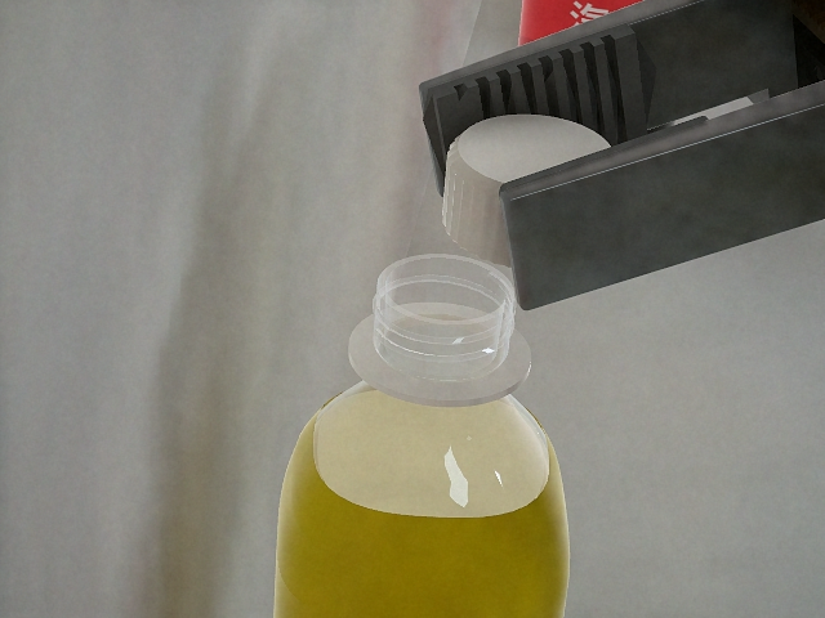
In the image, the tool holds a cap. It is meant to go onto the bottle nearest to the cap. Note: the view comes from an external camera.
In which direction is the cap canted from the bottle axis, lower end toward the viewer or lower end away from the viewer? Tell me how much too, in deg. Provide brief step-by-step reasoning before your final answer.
Lower end at (528, 227)
10 mm back along its center line: (533, 177)
If it were straight, that would be at (533, 177)
The difference has a component of 0.2 px toward the viewer
At about 2.72 px/mm, that's 0.2 / 2.72 = 0.1 mm
Its back end leans asin(0.1 / 10) = 1° that way, so its lower end points away from the viewer
Answer: Away, 1 degree

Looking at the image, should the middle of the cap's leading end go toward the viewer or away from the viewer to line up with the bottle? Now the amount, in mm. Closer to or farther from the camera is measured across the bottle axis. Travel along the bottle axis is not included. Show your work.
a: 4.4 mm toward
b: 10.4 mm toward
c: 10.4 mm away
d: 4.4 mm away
Lower end at (528, 227), bottle at (445, 288)
Gap along the axis ≈ 20.3 mm
Pushed straight on, it lands at (517, 325)
Its miss has a component of 29.6 px toward the viewer
Scale that way ≈ 2.84 px/mm
Offset = 29.6 / 2.84 = 10.4 mm
Answer: c

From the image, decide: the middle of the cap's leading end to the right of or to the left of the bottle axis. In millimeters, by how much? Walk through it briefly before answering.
Lower end at (528, 227), bottle at (445, 288)
Gap along the axis ≈ 20.3 mm
Pushed straight on, it lands at (517, 325)
Its miss has a component of 75.0 px to the right
Scale that way ≈ 5.52 px/mm
Offset = 75.0 / 5.52 = 13.6 mm
Answer: Right, 13.6 mm

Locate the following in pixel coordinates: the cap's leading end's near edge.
(524, 271)

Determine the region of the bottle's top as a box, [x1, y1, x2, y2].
[377, 253, 514, 325]

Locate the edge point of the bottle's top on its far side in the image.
(450, 254)

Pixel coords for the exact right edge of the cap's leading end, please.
(614, 235)

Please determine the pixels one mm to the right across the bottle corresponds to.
5.5

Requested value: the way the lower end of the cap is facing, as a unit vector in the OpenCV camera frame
[-0.06, 0.85, 0.52]

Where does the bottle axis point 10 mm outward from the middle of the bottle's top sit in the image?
(450, 241)
